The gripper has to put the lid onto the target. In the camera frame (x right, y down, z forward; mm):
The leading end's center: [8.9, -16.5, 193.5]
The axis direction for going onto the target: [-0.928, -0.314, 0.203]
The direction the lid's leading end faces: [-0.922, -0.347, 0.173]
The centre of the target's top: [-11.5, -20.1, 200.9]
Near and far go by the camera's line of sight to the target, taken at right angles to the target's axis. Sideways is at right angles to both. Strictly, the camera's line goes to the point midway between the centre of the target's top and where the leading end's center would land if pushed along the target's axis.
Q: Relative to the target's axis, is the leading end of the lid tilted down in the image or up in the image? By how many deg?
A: up, 2°

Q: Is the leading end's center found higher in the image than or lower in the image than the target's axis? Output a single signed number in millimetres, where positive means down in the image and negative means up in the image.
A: -3.4

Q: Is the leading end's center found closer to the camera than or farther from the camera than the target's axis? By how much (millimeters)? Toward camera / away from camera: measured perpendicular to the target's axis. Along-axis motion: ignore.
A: closer, 2.9 mm

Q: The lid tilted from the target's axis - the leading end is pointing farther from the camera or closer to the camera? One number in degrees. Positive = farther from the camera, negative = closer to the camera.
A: -2
